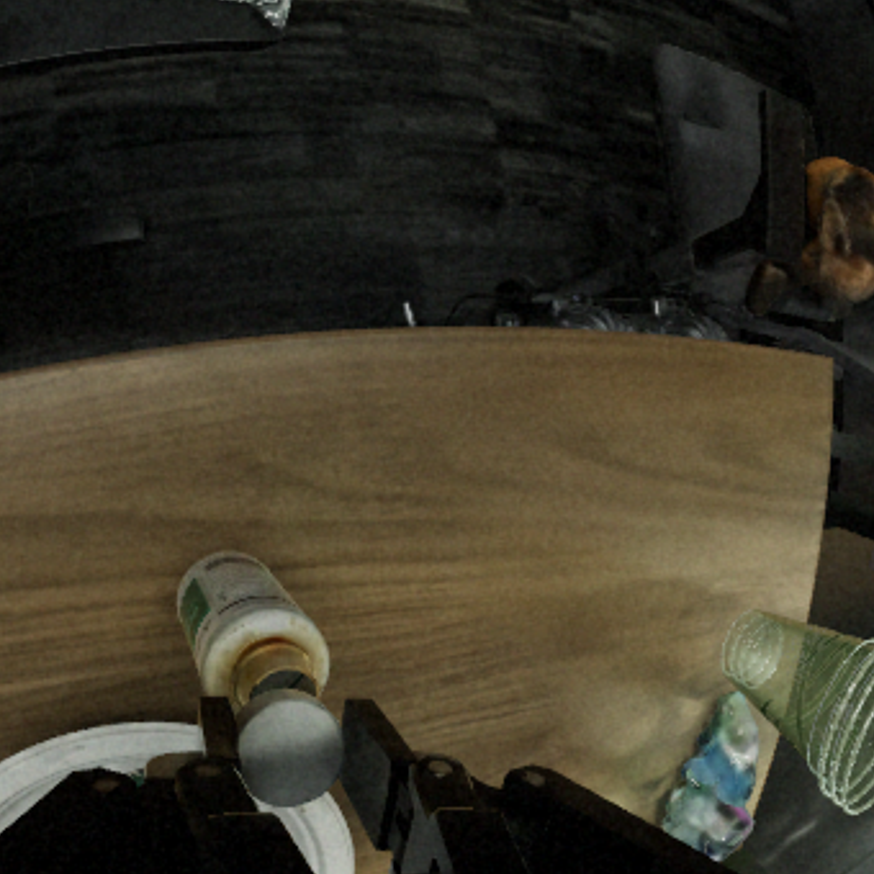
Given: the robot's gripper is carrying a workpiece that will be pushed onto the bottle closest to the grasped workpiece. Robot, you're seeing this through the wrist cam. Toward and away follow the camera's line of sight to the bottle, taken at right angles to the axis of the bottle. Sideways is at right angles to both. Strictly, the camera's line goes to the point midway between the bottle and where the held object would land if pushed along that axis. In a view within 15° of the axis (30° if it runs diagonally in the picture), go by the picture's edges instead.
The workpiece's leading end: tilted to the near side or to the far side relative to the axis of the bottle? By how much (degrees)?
Far side, 14.8 deg
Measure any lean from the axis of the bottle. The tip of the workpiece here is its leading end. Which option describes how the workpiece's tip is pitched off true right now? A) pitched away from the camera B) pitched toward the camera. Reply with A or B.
A
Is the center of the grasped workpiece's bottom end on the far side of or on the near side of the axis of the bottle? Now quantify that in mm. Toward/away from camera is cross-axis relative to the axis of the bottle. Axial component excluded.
Near side, 8.8 mm
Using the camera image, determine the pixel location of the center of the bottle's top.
[284, 700]
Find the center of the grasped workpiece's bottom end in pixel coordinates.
[282, 742]
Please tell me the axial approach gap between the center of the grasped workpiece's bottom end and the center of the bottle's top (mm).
31.7 mm
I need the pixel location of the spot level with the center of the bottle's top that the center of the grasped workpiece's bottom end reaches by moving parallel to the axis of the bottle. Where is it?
[254, 687]
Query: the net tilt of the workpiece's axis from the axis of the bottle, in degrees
15.3 deg
